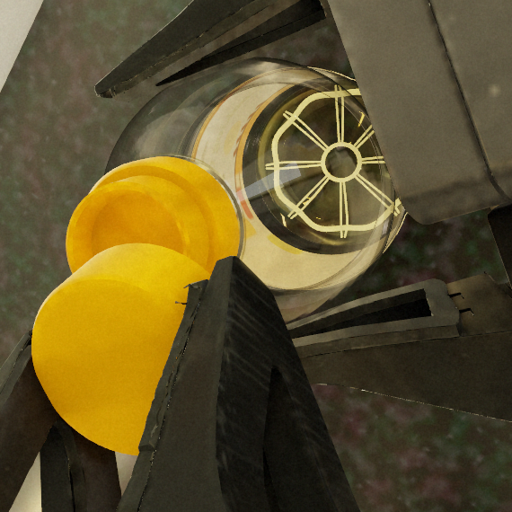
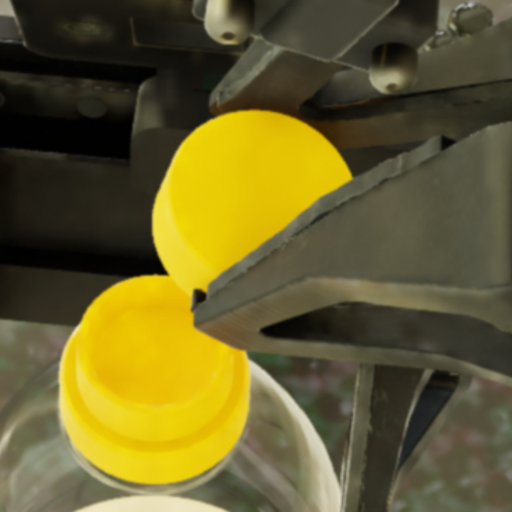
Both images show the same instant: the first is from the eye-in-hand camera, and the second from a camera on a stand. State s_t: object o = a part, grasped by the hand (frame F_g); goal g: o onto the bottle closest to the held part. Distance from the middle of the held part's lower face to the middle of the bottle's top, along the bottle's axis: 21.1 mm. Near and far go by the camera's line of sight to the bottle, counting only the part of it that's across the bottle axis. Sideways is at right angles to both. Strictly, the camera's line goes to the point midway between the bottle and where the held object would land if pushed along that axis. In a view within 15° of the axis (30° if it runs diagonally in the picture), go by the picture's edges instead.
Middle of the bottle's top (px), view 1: (125,250)
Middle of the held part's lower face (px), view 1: (151,331)
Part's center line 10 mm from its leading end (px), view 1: (124,362)
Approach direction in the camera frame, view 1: [0.37, -0.17, 0.91]
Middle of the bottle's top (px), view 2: (154,341)
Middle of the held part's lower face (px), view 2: (246,230)
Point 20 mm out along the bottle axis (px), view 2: (154,279)
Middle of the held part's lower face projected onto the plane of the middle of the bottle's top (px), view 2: (241,298)
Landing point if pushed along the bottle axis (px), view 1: (195,301)
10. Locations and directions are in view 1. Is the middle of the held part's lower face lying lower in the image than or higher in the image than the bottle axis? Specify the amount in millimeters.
14.1 mm lower
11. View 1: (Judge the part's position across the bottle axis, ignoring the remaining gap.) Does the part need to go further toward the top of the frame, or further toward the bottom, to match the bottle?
Further toward the top
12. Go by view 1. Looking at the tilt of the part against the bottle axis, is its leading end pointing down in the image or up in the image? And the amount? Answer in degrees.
9.4° up
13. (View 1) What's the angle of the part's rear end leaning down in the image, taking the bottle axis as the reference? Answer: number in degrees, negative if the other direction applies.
9.4
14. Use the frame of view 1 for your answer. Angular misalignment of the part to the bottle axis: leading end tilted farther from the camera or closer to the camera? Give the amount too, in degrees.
7.1° closer
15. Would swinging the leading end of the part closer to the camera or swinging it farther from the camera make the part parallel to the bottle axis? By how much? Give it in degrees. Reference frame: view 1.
7.1° farther
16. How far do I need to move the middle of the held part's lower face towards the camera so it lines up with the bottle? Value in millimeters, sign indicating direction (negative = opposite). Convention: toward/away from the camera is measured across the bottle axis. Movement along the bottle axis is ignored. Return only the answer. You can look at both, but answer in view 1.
-7.6
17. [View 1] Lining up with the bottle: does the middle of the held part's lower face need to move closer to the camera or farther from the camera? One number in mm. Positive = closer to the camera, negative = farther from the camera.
-7.6
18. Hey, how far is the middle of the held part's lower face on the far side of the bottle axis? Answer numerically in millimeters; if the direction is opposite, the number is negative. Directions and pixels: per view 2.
8.4
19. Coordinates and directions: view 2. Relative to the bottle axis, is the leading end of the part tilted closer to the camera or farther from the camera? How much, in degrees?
6.5° farther
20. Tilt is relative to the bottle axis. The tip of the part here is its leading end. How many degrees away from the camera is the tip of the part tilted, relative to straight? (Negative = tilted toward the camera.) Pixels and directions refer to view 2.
6.5°
